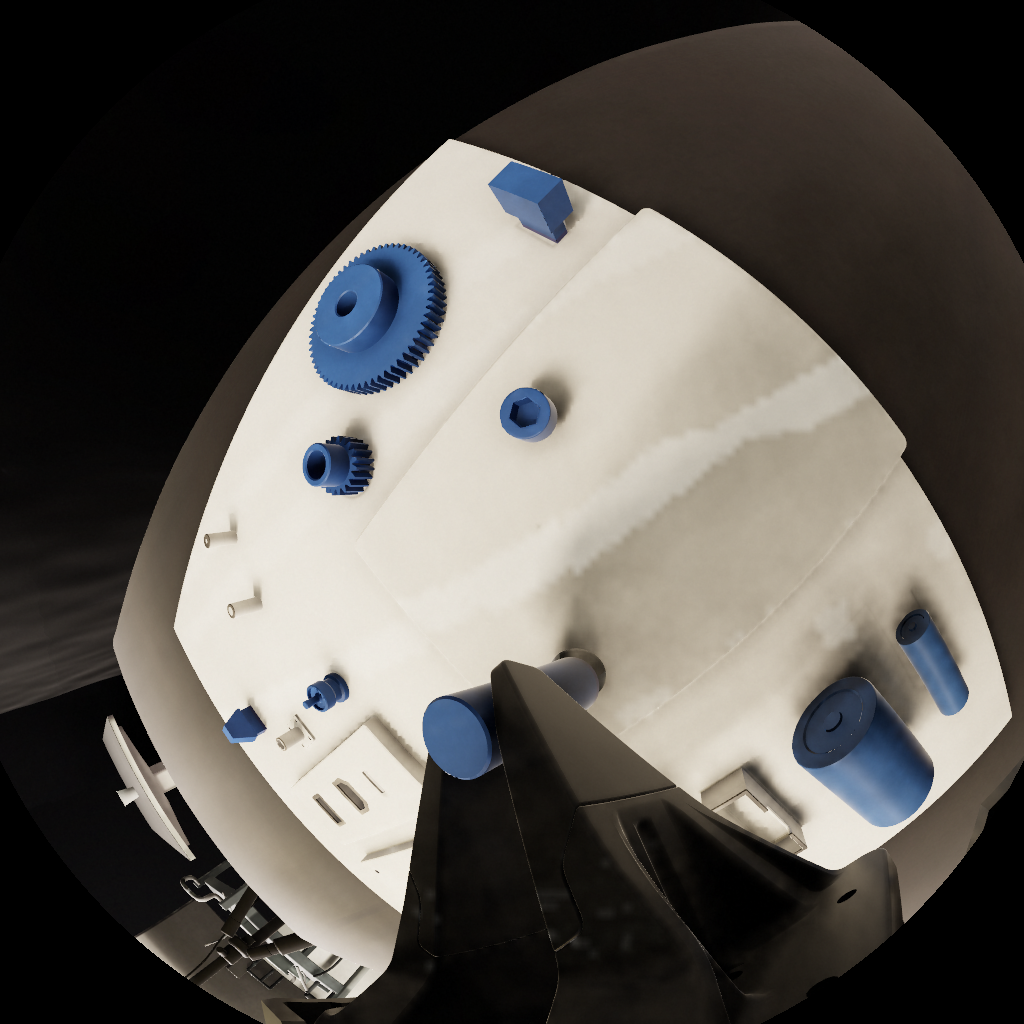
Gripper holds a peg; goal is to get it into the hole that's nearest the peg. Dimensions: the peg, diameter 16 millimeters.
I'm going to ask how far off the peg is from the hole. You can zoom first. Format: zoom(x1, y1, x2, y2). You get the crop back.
zoom(320, 580, 650, 910)
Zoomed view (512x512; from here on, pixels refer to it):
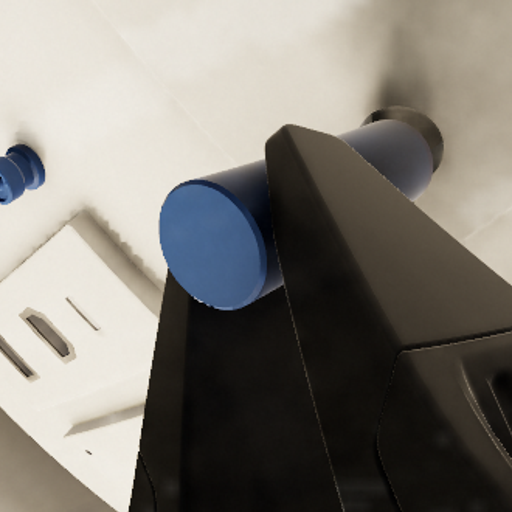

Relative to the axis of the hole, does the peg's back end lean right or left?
Left

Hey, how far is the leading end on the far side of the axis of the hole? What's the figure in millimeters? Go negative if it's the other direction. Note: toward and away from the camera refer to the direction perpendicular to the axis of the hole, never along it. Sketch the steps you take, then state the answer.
Leading end at [391, 162], hole at [398, 147]
Gap along the axis ≈ 7.1 mm
Pushed straight in, it lands at [399, 145]
Its miss has a component of 1.8 px towards the camera
Scale that way ≈ 4.62 px/mm
Offset = 1.8 / 4.62 = 0.4 mm
Answer: -0.4

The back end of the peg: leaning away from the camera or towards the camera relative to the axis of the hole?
Towards

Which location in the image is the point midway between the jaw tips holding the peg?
[255, 181]

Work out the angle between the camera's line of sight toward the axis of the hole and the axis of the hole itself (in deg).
29 degrees

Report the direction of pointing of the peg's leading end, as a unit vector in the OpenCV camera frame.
[0.55, 0.17, 0.82]

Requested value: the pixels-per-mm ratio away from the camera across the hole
4.6

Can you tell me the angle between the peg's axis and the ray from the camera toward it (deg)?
28 degrees

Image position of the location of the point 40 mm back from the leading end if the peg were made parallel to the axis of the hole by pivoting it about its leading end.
[325, 306]

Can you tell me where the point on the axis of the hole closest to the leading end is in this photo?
[391, 164]
